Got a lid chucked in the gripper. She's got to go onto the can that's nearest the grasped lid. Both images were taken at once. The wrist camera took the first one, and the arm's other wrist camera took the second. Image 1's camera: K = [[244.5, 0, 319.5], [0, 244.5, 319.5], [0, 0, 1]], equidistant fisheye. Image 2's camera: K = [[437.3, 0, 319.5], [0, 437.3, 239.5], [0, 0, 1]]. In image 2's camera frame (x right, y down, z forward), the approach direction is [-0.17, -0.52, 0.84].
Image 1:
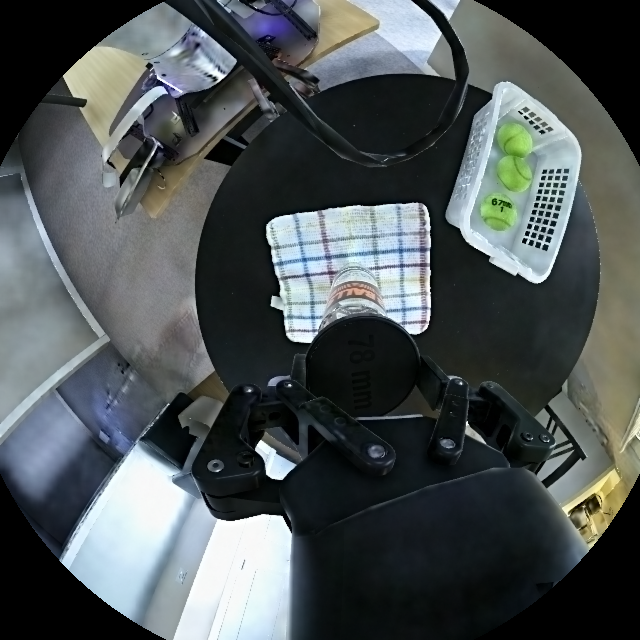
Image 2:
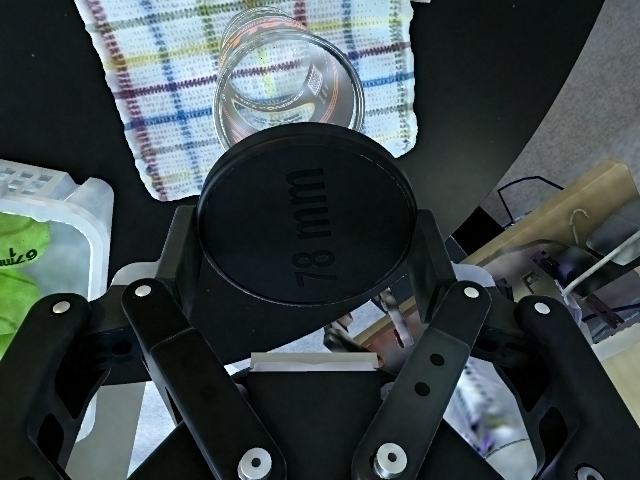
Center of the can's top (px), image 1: (355, 340)
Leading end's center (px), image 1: (361, 369)
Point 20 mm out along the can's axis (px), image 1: (355, 351)
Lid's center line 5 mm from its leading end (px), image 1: (363, 372)
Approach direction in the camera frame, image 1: [0.12, -0.42, 0.90]
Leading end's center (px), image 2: (307, 219)
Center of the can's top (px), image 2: (291, 115)
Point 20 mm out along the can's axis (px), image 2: (296, 127)
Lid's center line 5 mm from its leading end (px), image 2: (308, 228)
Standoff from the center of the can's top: 72.3 mm
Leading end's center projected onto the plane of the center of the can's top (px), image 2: (286, 152)
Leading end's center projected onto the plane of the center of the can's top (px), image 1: (359, 322)

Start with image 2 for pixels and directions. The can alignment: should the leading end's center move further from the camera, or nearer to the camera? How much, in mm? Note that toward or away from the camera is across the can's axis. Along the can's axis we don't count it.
Nearer, 17.1 mm

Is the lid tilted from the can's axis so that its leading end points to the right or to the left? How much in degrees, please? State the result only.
Right, 10 deg

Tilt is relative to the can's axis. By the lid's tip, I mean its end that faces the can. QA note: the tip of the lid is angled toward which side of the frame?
Right

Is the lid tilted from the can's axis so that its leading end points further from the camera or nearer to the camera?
Nearer

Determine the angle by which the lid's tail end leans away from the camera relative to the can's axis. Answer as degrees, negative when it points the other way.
7

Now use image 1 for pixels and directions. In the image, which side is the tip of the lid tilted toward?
Left
